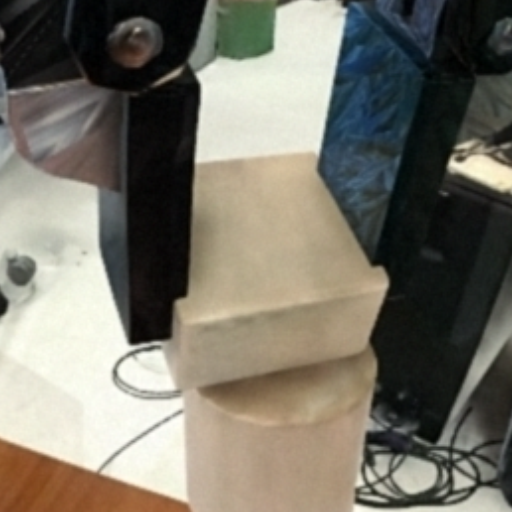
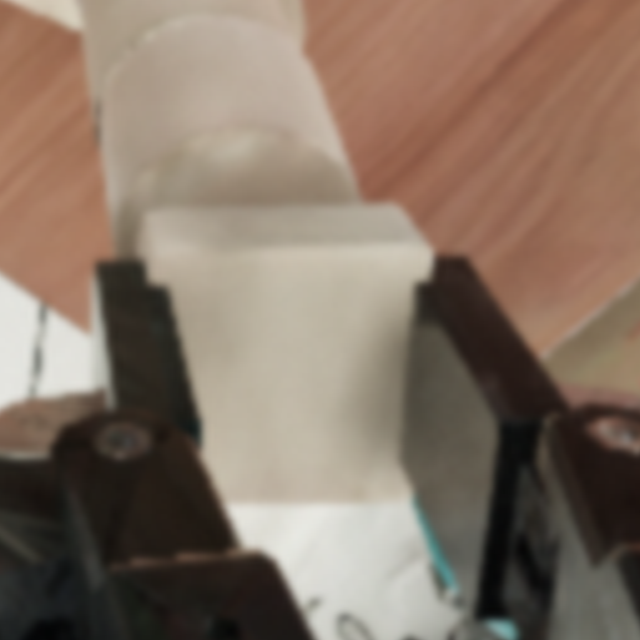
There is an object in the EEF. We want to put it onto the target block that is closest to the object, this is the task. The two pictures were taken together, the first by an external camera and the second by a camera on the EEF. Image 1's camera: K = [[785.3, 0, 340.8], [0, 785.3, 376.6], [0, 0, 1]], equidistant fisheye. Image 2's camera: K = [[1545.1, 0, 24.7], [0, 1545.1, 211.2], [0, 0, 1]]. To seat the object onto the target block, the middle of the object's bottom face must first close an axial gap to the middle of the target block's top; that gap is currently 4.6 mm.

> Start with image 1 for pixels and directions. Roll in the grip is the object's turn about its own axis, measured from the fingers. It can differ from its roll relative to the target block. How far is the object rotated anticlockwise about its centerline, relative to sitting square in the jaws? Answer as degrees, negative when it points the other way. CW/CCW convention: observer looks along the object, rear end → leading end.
1
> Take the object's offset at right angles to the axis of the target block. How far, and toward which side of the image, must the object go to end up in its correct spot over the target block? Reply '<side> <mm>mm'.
right 6mm
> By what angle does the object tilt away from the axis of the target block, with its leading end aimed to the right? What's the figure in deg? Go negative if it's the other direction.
-5
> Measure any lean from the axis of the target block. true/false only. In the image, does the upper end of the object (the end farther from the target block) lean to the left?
false
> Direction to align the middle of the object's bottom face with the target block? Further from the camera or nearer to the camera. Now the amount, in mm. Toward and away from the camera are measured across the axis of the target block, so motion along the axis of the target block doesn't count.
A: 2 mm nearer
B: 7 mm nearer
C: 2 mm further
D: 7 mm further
B
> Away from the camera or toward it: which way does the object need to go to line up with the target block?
toward
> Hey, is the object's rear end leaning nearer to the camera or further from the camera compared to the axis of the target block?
Nearer
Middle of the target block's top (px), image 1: [280, 354]
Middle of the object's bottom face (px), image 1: [243, 296]
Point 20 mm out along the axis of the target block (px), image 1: [290, 236]
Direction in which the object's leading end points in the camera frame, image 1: [-0.21, 0.60, 0.77]
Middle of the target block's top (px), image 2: [239, 239]
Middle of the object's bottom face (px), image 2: [263, 327]
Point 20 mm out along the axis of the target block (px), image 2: [266, 342]
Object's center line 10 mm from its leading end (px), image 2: [277, 363]
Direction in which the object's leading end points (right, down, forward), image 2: [-0.01, -0.32, 0.95]
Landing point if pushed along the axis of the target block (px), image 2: [257, 304]
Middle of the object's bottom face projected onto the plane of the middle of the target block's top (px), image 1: [242, 321]
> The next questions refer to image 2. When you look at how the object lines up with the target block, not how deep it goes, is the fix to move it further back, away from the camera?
No
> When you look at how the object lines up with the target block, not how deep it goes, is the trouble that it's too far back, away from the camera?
Yes
